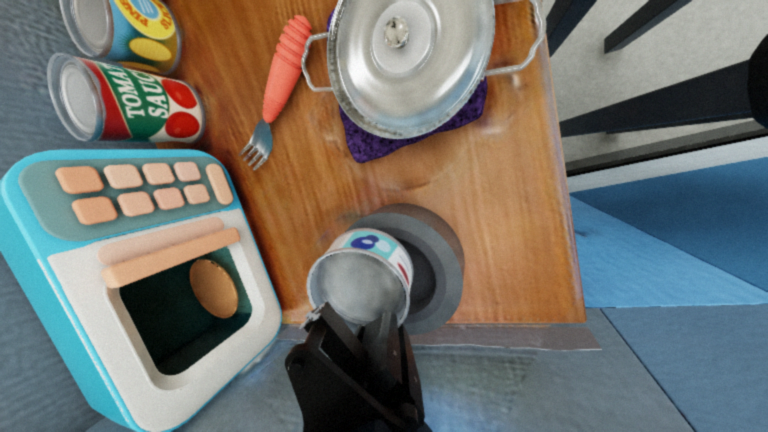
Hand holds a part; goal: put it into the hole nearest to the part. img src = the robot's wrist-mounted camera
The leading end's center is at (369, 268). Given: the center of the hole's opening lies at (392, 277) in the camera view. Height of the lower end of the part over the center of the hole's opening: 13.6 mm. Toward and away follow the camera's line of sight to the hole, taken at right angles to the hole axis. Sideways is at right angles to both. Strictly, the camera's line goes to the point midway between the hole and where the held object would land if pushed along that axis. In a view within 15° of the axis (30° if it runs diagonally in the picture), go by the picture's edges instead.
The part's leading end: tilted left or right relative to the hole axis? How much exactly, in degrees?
Left, 10°

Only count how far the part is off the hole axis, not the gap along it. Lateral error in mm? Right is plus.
-18.2 mm

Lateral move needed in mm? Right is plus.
18.2 mm
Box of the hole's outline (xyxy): [354, 236, 435, 315]
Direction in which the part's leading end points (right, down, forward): [0.19, -0.33, 0.92]
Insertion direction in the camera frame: [0.35, -0.25, 0.90]
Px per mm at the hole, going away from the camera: 1.1
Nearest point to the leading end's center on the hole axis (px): (386, 286)
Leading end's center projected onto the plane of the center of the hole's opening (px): (376, 260)
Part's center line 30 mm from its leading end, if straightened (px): (349, 290)
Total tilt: 10°
